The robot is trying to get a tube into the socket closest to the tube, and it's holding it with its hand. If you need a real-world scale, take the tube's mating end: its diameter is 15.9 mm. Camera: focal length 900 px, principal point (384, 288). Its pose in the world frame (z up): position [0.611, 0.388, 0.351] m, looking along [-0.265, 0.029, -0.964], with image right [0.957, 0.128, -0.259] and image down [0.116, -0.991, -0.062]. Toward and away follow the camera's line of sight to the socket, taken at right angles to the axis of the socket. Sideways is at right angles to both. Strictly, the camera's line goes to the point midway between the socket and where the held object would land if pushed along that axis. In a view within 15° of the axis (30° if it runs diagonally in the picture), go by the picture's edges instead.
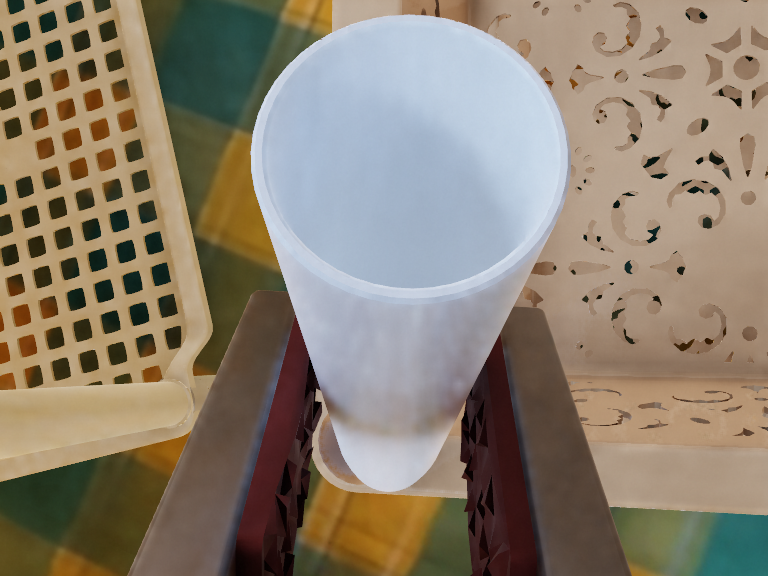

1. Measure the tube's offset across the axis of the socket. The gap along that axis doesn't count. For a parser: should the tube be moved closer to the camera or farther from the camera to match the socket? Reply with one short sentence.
It should be moved farther from the camera.

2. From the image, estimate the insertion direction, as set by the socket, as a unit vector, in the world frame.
[0.00, 0.00, -1.00]

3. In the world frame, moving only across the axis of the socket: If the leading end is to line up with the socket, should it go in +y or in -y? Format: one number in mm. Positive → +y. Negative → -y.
-0.6

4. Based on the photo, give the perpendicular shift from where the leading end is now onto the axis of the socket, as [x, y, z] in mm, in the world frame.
[-8.0, -0.6, 0.0]

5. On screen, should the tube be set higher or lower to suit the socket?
higher

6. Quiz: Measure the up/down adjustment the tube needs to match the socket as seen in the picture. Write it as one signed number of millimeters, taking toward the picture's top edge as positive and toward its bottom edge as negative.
+3.5 mm

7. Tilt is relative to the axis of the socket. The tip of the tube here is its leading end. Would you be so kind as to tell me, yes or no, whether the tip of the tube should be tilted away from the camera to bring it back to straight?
No

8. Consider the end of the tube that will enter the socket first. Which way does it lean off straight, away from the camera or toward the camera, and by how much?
Away from the camera, 20°

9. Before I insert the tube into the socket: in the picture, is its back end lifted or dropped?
Lifted

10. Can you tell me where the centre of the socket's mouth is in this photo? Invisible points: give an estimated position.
(358, 441)

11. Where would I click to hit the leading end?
(388, 449)

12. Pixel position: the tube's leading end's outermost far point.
(349, 463)

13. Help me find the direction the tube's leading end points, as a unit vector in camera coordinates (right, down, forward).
[-0.01, 0.31, 0.95]

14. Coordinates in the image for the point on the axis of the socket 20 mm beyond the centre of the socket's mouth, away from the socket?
(325, 453)

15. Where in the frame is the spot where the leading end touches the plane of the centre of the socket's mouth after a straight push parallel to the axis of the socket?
(398, 445)

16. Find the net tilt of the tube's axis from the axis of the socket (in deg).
21 deg
